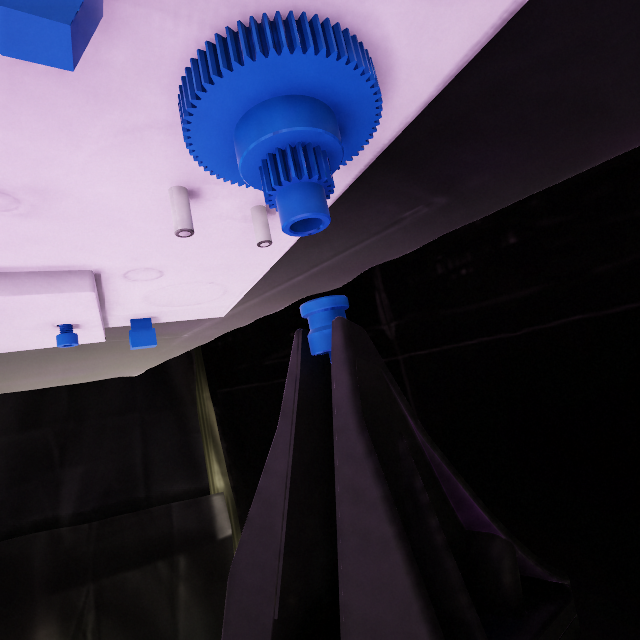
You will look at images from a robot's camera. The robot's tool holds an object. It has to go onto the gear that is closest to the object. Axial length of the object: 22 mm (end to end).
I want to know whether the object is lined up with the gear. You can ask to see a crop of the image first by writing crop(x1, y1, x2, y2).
crop(230, 200, 420, 390)
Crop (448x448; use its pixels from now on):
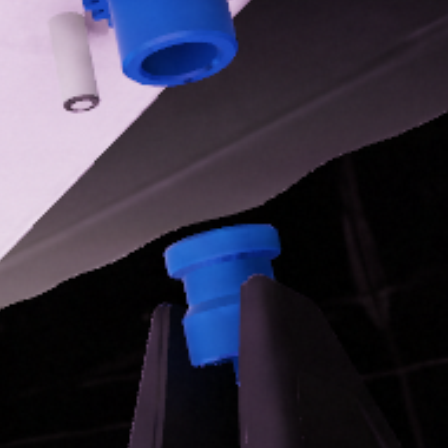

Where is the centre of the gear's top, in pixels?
(180, 62)

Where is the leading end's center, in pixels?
(220, 239)

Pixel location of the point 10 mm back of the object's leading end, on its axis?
(236, 316)

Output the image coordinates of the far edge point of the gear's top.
(185, 85)

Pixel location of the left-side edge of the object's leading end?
(163, 251)

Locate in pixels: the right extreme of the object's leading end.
(276, 227)

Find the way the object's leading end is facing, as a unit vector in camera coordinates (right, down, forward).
[-0.21, -0.97, 0.14]

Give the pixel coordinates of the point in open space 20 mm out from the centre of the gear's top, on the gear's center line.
(212, 210)

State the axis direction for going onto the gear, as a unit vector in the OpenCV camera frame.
[-0.20, -0.97, 0.16]

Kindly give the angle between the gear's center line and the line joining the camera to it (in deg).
66.3°

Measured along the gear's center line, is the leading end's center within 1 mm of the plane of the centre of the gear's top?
No

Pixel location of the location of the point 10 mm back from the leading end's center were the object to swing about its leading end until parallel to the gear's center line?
(236, 316)

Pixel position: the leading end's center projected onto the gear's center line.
(217, 237)

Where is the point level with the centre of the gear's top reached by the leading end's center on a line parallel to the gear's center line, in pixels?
(183, 67)

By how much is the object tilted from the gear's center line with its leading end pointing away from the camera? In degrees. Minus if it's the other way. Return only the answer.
-1.0

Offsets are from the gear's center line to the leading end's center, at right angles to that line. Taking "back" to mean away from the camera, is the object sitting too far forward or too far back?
too far back

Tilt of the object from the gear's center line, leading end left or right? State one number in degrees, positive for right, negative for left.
-0.2
